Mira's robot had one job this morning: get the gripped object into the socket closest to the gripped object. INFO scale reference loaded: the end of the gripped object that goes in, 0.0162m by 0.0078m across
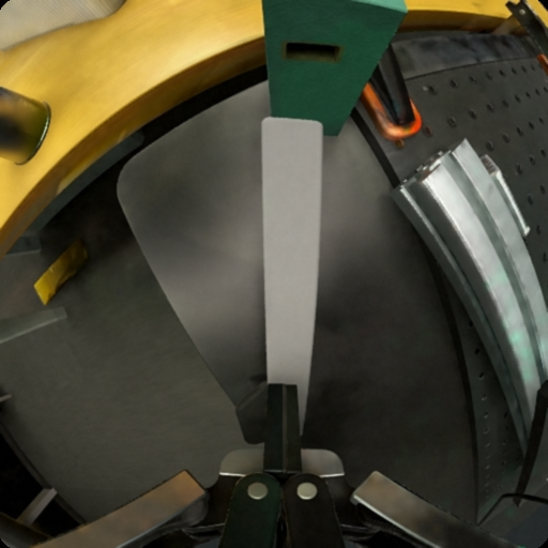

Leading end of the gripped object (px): [291, 119]
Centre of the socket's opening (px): [312, 52]
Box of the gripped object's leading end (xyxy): [261, 116, 321, 122]
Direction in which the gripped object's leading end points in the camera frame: [0.00, -0.93, -0.37]
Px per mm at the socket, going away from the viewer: 1.8
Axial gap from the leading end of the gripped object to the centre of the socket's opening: 32.0 mm
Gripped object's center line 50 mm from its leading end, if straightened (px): [288, 303]
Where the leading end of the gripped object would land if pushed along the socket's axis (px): [291, 38]
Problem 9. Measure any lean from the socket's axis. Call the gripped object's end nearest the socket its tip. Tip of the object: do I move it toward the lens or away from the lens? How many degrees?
Away from the lens, 15°
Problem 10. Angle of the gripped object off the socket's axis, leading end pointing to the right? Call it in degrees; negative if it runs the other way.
0
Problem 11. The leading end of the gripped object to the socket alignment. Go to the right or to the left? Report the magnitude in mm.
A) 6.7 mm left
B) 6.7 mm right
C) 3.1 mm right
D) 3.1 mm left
B
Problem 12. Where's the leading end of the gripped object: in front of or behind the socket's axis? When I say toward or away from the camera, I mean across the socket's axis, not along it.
In front
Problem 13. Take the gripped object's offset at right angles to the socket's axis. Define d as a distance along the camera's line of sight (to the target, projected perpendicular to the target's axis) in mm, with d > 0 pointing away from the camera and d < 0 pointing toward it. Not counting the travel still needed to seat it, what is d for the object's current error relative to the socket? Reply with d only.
-7.3
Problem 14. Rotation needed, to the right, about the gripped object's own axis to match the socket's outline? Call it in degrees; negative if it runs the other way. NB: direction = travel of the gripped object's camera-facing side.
+2
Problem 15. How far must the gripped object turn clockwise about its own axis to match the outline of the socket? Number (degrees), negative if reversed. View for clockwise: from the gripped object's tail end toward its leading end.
+2
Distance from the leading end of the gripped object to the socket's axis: 9.9 mm
